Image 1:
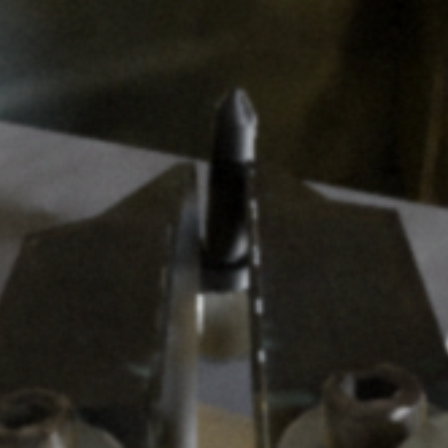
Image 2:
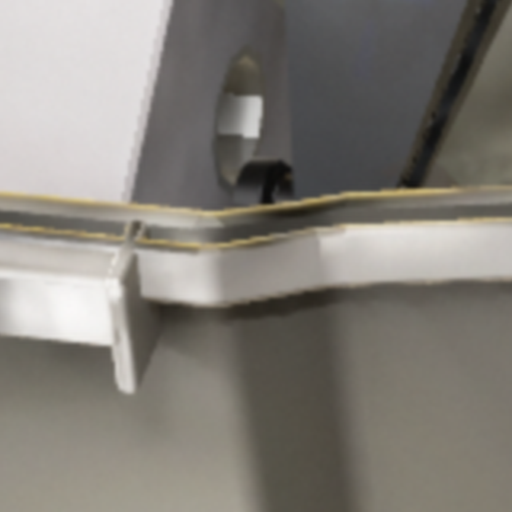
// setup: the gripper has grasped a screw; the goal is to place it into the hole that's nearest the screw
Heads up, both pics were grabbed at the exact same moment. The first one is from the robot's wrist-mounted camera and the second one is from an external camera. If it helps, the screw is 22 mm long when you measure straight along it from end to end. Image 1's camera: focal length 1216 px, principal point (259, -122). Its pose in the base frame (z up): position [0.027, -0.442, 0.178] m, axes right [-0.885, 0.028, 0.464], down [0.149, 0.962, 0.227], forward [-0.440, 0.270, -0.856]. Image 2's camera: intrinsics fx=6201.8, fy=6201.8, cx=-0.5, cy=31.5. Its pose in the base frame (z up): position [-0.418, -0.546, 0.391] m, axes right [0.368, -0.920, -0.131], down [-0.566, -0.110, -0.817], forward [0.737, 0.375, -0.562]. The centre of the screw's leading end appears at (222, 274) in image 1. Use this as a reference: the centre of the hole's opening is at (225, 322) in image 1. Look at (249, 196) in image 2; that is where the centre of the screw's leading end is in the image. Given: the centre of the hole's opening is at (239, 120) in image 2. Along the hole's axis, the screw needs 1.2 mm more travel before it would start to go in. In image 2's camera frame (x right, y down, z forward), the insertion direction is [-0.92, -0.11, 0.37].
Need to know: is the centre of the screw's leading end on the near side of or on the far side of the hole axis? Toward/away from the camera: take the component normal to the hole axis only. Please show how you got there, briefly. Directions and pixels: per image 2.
Image 2: leading end at (249, 196), hole at (239, 120)
Image 1: leading end at (222, 274), hole at (225, 322)
Let g be the gap along the axis, d the offset away from image 2's camera, and s the offset downward in image 2
s ≈ 6.5 mm
In image 2 it looks 1.6 mm out along the axis: 0.94 g + 0.34 d = 1.6
In image 1 it looks -0.1 mm across the axis (right is positive): -0.97 d + 0.23 s = -0.1
Solving: g = 1.1 mm, d = 1.6 mm
Answer: Far side

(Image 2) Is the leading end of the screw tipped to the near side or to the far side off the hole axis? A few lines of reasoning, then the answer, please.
Leading end at (249, 196)
10 mm back along its center line: (353, 211)
If it were straight, that would be at (357, 210)
The difference has a component of 3.6 px to the near side
At about 3.7 px/mm, that's 3.6 / 3.7 = 1.0 mm
Its rear end leans asin(1.0 / 10) = 6° that way, so its leading end points to the far side
Answer: Far side
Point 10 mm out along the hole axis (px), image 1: (222, 236)
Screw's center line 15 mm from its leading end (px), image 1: (231, 149)
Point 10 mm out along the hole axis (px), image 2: (348, 133)
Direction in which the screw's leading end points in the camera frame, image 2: [-0.88, -0.12, 0.46]
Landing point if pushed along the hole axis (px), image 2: (236, 194)
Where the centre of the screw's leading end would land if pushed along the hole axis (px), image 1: (223, 284)
